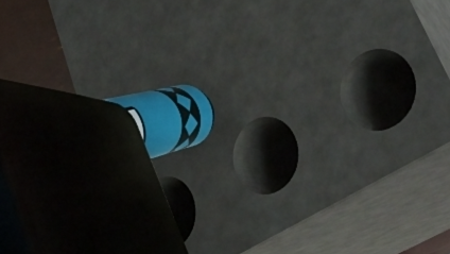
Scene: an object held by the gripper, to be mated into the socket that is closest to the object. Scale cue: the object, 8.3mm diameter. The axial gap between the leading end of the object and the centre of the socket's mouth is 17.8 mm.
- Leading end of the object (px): (195, 113)
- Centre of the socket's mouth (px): (265, 155)
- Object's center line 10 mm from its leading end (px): (159, 121)
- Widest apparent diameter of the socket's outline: 78 px
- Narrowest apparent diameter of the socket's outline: 65 px
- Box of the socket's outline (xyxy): [233, 116, 298, 194]
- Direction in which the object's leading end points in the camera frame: [0.52, -0.04, 0.86]
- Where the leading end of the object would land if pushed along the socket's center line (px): (266, 127)
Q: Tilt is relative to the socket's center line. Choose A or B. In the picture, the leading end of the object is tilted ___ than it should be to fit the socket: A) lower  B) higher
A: B
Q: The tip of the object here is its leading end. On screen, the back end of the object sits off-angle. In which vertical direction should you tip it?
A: Up
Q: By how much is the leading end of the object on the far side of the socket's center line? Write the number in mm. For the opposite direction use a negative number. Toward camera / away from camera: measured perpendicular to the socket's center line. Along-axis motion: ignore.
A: 0.6
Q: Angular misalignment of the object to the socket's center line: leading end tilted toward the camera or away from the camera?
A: Away
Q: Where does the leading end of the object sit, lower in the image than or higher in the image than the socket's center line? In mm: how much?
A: 4.1 mm higher
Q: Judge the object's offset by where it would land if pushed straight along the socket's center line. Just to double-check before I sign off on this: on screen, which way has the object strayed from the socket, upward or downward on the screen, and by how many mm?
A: Upward, 4.1 mm
